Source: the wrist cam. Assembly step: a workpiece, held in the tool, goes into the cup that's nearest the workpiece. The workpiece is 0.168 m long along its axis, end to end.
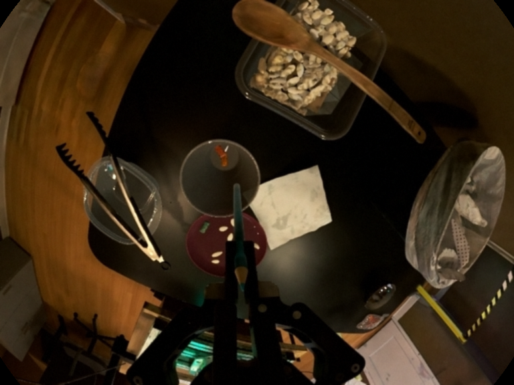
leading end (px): (236, 186)
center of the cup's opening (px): (219, 180)
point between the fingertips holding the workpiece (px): (239, 247)
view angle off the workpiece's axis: 18°
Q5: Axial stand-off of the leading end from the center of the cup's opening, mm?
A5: Unclear at this size: probably 0 to 20 mm. A closer look would help.
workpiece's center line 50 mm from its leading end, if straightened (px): (237, 201)
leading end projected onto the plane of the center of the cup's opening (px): (236, 185)
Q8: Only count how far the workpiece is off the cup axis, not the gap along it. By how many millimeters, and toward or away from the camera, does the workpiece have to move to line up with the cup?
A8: 5.6 mm toward the camera.
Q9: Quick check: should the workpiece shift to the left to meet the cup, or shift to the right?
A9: It should shift to the left.
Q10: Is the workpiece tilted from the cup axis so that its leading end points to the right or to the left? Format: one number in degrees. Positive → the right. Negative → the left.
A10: 1
